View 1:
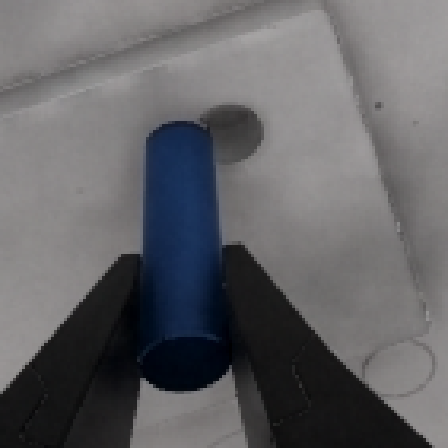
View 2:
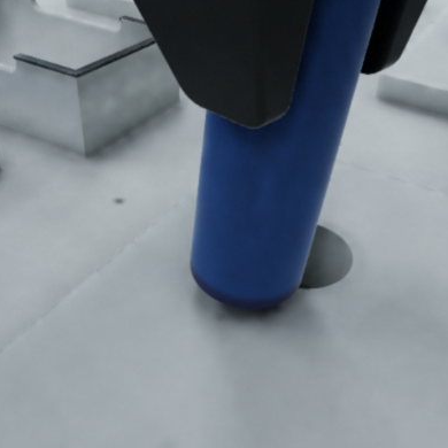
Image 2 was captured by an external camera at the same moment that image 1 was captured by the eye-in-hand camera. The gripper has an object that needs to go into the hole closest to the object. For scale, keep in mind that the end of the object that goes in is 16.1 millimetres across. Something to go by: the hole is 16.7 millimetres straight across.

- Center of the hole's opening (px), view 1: (228, 134)
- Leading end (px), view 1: (179, 145)
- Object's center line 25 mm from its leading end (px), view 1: (182, 238)
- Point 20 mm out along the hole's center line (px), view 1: (235, 194)
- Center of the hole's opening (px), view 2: (299, 251)
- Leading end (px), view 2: (246, 268)
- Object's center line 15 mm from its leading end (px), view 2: (262, 185)
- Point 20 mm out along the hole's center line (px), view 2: (314, 139)
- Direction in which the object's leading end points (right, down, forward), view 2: [-0.18, 0.75, 0.63]
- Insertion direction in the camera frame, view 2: [-0.10, 0.81, 0.57]
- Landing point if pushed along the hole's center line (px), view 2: (245, 283)
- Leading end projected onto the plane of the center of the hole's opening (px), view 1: (179, 137)
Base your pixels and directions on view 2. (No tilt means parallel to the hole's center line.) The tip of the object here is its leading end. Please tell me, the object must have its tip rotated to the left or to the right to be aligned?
To the right.
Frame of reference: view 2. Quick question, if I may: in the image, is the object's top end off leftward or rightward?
It is off 5° rightward.
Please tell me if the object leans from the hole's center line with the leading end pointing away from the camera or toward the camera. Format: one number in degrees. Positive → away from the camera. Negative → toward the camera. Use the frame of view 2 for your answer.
5
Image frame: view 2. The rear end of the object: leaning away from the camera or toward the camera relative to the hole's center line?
Toward
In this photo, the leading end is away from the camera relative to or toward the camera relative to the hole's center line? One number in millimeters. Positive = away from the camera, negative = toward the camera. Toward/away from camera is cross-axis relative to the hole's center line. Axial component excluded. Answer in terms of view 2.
-9
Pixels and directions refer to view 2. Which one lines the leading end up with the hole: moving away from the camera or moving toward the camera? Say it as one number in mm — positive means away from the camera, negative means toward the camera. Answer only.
9
